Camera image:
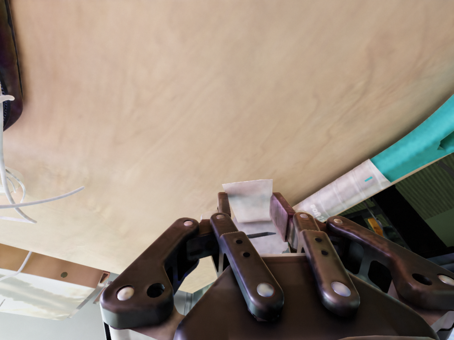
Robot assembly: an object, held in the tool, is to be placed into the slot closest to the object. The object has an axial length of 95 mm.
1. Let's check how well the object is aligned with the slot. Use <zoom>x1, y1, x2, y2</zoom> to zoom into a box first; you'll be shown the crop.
<zoom>170, 100, 340, 270</zoom>
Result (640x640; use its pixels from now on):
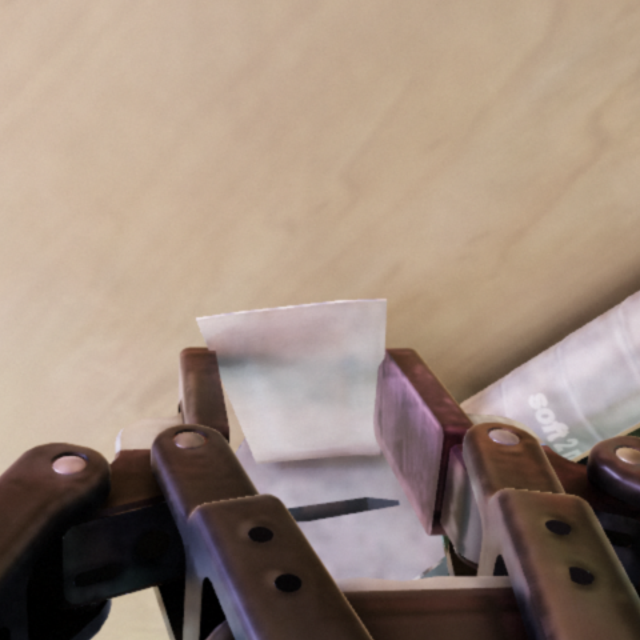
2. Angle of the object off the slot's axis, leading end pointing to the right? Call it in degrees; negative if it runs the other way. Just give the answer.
-0.3
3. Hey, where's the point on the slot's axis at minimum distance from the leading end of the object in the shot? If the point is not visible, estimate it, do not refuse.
(326,508)
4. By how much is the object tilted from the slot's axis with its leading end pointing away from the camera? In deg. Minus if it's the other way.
+18.1
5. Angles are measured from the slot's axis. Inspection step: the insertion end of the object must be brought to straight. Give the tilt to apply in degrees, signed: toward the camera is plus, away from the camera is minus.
18.1°
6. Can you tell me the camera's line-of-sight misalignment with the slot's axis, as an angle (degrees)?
31.3
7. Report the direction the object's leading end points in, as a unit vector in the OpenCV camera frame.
[0.17, 0.50, 0.85]
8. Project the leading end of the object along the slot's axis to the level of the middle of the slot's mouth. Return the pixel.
(318,460)
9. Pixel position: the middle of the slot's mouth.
(326,510)
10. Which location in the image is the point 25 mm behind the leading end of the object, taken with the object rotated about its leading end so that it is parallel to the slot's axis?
(306,404)
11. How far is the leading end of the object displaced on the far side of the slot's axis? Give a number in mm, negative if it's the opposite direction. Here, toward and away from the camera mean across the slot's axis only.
+16.4
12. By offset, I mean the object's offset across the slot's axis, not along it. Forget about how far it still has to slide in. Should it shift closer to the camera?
Yes
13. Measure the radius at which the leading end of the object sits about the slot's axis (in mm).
16.4
